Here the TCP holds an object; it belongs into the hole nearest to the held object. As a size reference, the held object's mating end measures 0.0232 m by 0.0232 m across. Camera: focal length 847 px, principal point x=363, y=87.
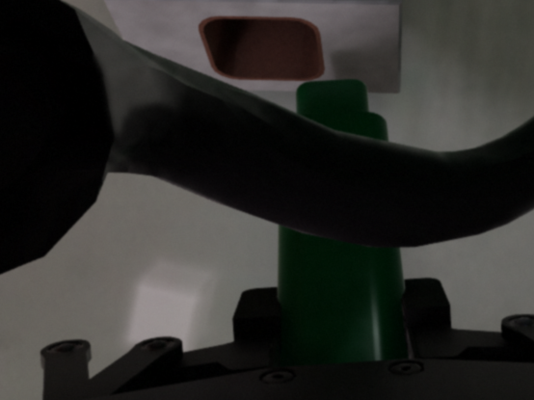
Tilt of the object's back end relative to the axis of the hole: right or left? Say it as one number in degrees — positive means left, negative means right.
-4
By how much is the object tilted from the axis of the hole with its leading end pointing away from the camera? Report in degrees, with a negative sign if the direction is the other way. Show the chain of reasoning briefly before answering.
If it were straight, the object would be seen about 61° from end-on
It's seen about 47° from end-on
Its back end leans 61 - 47 = 14° towards the camera, so its leading end points away from the camera
Answer: 14
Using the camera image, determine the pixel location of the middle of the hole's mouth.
x=263, y=50
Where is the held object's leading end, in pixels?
x=332, y=102
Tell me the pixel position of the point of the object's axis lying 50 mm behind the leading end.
x=341, y=294
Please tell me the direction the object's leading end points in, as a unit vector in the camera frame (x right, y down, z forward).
[-0.06, -0.71, 0.70]
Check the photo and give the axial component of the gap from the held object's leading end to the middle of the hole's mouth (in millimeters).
13.6 mm
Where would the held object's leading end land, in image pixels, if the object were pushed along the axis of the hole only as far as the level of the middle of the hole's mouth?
x=336, y=52
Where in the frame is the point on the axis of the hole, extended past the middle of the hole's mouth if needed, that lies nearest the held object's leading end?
x=257, y=100
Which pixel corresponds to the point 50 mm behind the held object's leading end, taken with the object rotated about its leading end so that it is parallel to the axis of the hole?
x=317, y=320
